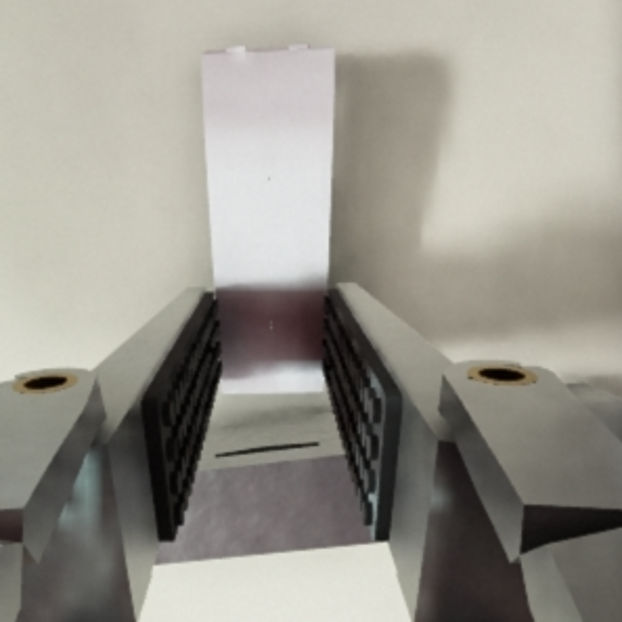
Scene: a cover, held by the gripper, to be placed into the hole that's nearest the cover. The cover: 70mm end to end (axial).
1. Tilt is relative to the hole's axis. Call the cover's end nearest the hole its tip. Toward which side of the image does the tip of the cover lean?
Left
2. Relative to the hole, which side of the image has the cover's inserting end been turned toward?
Left
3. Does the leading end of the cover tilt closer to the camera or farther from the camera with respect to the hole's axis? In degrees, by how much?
8 deg farther
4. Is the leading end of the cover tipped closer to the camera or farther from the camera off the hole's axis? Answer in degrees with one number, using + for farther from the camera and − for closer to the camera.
8
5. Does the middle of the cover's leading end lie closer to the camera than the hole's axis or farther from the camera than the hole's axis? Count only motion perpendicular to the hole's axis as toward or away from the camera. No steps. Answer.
farther
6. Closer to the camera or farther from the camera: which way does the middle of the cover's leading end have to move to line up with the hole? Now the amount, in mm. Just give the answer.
6.2 mm closer
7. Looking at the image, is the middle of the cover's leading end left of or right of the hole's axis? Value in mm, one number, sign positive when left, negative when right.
-3.3
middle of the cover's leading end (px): [272, 391]
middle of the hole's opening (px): [266, 449]
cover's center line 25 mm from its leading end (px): [270, 288]
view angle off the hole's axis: 71 deg
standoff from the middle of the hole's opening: 12.7 mm
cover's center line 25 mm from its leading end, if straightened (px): [258, 287]
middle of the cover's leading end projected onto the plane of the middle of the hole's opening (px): [278, 439]
